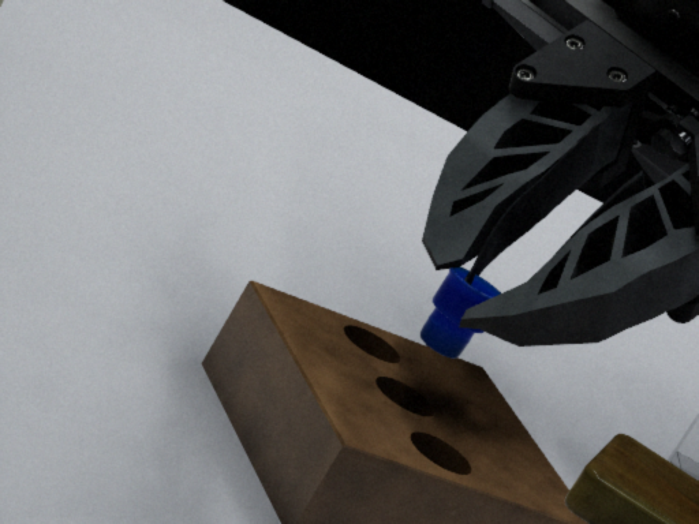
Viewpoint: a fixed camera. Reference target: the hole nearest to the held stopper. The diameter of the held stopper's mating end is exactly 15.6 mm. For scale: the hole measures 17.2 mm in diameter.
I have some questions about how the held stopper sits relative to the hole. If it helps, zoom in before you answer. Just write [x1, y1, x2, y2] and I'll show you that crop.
[310, 240, 510, 440]
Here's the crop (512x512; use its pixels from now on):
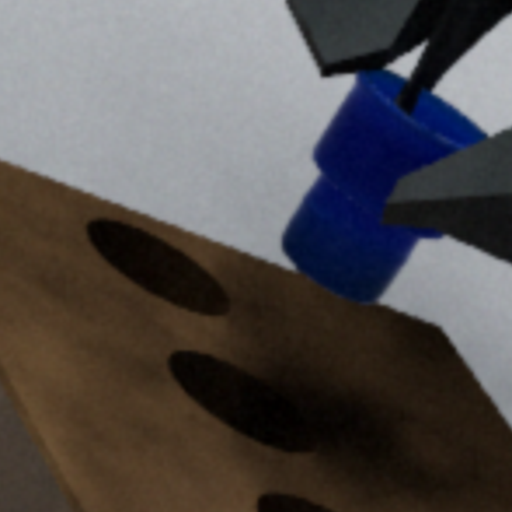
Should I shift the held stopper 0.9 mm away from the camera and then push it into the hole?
Not yet. That move goes the wrong way. Swing the held stopper's top 3 degrees toward the camera, pivoting on its leading end. Shift the held stopper 0.9 mm toward the camera. Then slide it straight in.
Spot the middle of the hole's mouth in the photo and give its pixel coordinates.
[243, 401]
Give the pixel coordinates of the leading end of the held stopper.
[324, 276]
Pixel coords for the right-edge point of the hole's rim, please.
[316, 447]
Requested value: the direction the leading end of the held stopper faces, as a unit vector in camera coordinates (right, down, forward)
[-0.52, 0.82, 0.23]
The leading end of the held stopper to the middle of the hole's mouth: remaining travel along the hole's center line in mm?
15.2 mm
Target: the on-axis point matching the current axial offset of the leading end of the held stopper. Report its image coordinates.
[319, 276]
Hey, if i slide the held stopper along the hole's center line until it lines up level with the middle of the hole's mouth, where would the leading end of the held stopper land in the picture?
[248, 401]
